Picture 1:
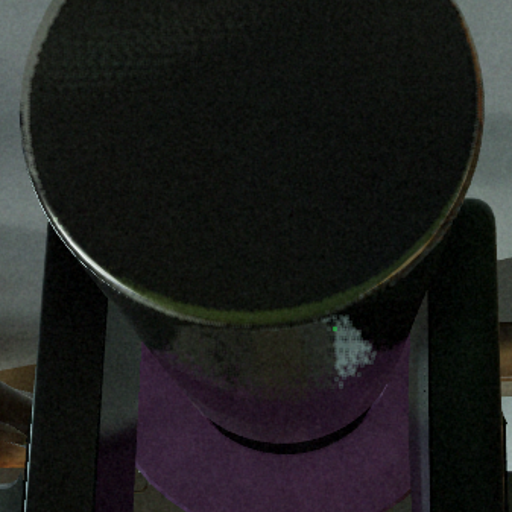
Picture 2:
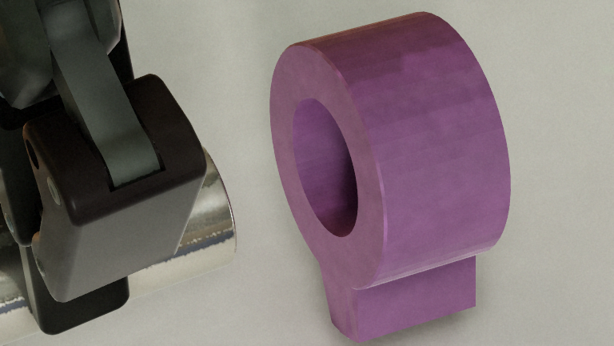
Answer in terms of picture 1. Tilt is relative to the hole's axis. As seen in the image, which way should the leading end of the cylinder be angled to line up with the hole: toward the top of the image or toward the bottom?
top
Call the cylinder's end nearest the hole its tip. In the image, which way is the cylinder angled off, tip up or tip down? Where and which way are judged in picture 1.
Tip down
